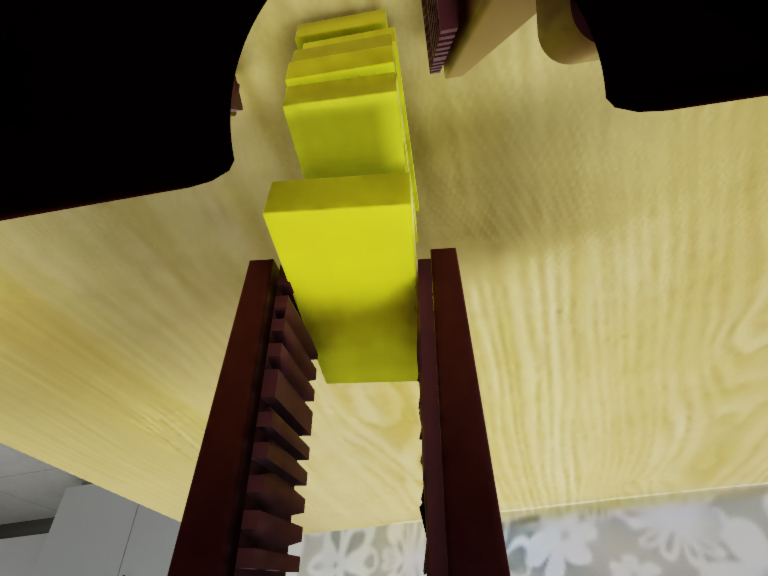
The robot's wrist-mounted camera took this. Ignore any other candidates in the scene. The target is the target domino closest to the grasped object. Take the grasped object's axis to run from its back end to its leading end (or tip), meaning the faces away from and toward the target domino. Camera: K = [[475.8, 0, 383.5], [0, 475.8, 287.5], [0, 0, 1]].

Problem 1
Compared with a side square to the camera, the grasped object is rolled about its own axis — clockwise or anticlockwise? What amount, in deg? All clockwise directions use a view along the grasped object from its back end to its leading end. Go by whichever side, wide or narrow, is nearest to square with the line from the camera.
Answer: Anticlockwise, 11°
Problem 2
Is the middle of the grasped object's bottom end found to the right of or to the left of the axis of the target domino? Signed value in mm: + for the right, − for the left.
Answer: 0.3
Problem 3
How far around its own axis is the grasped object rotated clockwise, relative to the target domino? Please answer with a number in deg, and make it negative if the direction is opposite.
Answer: 1
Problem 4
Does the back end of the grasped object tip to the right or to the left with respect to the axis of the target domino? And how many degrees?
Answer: Left, 3°
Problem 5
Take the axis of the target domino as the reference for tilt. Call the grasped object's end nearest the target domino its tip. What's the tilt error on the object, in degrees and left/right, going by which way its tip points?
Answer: 3° right
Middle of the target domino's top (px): (360, 201)
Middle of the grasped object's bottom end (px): (361, 281)
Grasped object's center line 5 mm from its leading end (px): (359, 303)
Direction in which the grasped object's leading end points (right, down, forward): [0.03, -0.75, 0.66]
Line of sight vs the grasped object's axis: 48°
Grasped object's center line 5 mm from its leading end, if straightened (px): (361, 303)
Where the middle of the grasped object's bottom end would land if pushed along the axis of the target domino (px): (361, 203)
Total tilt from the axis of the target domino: 3°
